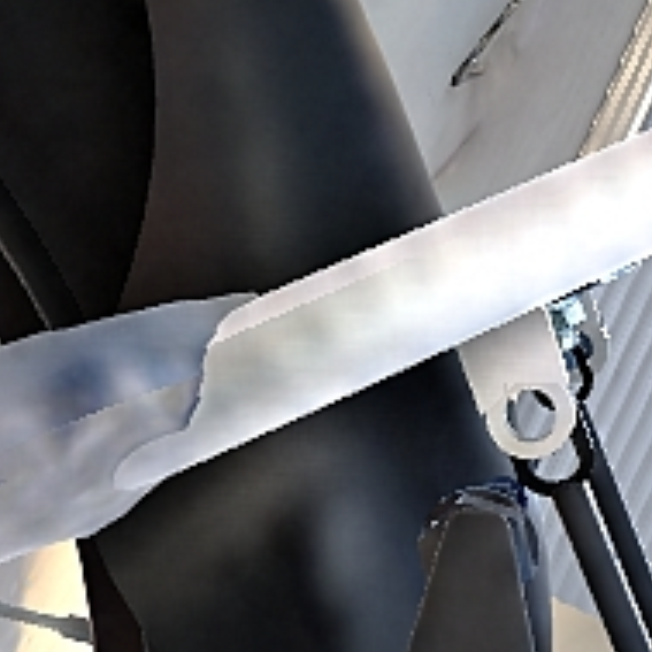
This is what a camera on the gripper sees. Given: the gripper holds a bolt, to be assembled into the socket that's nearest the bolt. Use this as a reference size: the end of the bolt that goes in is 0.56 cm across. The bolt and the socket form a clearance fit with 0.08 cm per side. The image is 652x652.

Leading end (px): (502, 501)
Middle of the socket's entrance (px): (529, 415)
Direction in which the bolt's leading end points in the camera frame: [0.04, -0.05, 1.00]
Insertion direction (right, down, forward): [0.04, -0.07, 1.00]
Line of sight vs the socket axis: 13.4°
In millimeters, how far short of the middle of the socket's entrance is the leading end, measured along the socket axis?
Can't tell exactly from nearly end-on: probably 18 to 35 mm. A side view would help.
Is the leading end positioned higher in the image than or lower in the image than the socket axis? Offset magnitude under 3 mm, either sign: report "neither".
Lower
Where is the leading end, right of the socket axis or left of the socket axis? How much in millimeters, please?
0 mm
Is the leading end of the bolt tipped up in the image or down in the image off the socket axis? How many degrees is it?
Can't tell exactly from this view: probably between 5.0° up and 25.0° down. A closer look or another angle would help.
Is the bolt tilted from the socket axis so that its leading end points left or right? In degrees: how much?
Hard to tell from this view: probably between 26.0° left and 5.0° right. A closer look or another angle would help.
